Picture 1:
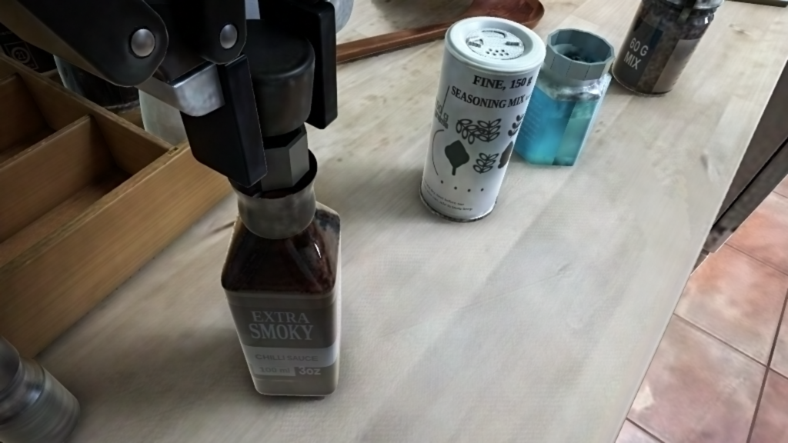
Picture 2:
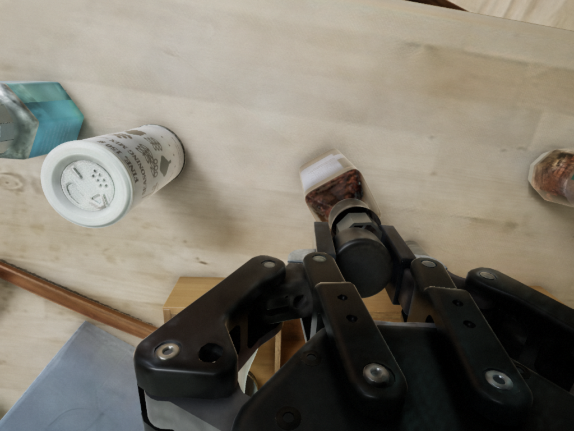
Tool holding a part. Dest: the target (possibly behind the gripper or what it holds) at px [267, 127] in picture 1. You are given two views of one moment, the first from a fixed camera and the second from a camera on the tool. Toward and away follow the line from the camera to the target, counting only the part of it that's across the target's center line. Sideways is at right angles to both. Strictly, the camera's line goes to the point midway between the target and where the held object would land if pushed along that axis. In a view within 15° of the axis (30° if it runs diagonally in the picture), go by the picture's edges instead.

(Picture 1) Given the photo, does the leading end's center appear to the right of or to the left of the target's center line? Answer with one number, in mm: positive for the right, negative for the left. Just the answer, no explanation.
0
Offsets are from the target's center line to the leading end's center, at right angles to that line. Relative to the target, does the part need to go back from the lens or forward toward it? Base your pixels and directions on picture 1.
Forward toward the lens, 6 mm.
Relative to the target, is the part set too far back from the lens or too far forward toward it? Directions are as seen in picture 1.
Too far back from the lens, 6 mm.
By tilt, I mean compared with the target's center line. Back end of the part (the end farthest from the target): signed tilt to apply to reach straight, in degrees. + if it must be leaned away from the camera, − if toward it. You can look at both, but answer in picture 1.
2°
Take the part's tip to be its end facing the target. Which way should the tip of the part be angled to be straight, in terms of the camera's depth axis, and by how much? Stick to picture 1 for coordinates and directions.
Toward the camera, 2°
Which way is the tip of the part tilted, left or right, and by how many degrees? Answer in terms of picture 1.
Left, 4 degrees
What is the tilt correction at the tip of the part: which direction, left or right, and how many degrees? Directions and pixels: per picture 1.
Right, 4°
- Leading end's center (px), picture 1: (262, 104)
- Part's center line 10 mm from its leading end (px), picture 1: (261, 74)
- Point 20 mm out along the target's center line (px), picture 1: (257, 64)
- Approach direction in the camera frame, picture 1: [-0.08, 0.65, 0.76]
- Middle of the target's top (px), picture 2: (362, 242)
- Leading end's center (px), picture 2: (354, 254)
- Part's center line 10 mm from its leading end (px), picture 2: (358, 262)
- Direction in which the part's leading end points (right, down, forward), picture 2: [0.01, -0.25, 0.97]
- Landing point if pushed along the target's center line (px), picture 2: (352, 251)
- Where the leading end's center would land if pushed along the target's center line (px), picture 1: (264, 114)
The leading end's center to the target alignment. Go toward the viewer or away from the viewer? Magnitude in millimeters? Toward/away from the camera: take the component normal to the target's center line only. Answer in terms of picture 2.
2 mm toward
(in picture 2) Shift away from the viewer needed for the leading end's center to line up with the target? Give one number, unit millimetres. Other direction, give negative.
-2
